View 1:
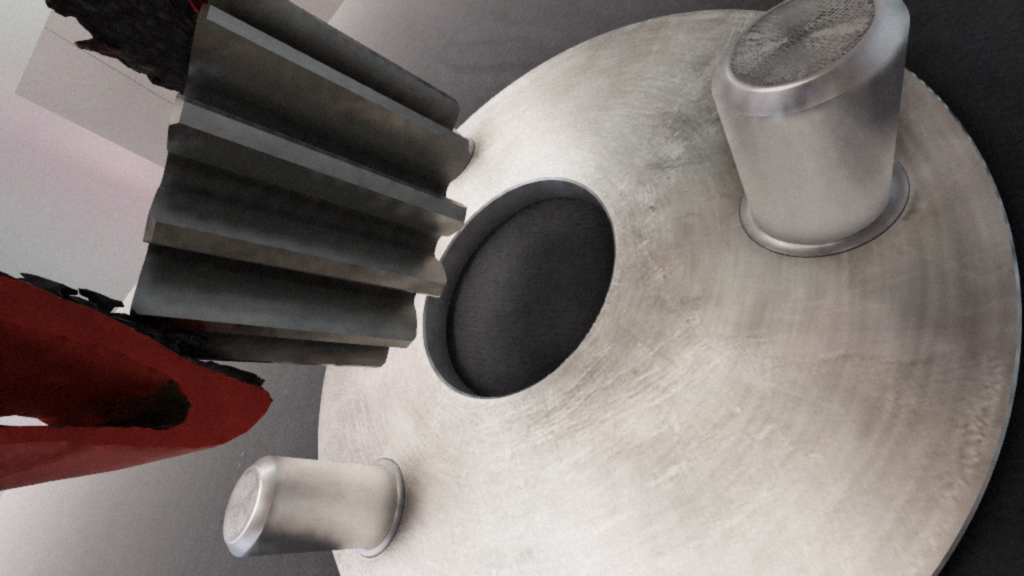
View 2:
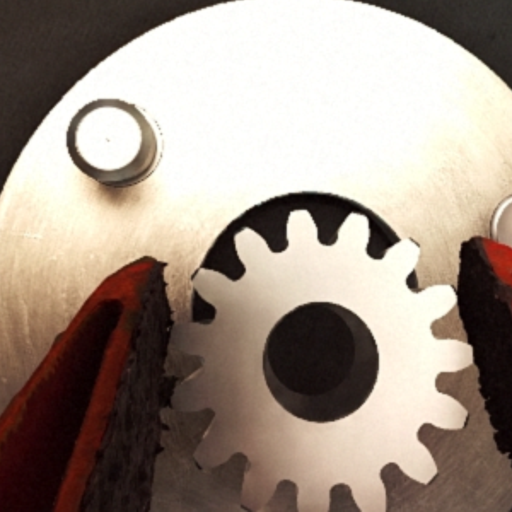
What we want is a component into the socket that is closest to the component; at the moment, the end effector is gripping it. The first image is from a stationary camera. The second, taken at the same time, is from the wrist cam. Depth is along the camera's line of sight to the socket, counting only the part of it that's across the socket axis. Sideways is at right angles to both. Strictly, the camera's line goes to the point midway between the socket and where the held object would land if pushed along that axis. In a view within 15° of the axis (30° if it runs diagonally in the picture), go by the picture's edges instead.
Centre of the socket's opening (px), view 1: (503, 277)
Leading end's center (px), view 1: (391, 228)
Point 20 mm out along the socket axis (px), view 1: (434, 231)
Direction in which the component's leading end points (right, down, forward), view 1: [0.74, 0.18, 0.64]
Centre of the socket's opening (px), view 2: (309, 308)
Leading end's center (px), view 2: (311, 349)
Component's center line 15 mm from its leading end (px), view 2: (316, 355)
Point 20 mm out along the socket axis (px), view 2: (331, 330)
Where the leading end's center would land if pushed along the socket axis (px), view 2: (282, 312)
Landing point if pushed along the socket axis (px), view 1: (507, 299)
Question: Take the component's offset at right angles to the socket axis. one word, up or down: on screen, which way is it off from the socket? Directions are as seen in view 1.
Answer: down
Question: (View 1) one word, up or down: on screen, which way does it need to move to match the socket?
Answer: up
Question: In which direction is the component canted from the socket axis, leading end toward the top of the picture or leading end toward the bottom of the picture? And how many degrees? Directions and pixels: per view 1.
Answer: Up, 15°
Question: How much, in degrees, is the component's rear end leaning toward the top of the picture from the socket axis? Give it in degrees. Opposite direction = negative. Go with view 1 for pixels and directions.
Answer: -15
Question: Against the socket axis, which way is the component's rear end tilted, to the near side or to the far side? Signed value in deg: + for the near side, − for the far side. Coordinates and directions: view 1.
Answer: -2
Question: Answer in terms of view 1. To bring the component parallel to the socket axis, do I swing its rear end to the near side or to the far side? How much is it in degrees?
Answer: Near side, 2°
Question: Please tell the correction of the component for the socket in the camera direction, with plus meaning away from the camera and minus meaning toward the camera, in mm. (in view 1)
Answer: +4.8 mm
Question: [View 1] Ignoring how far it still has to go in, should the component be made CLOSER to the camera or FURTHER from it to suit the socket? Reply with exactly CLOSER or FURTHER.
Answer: FURTHER
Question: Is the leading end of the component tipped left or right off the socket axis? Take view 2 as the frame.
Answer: Right
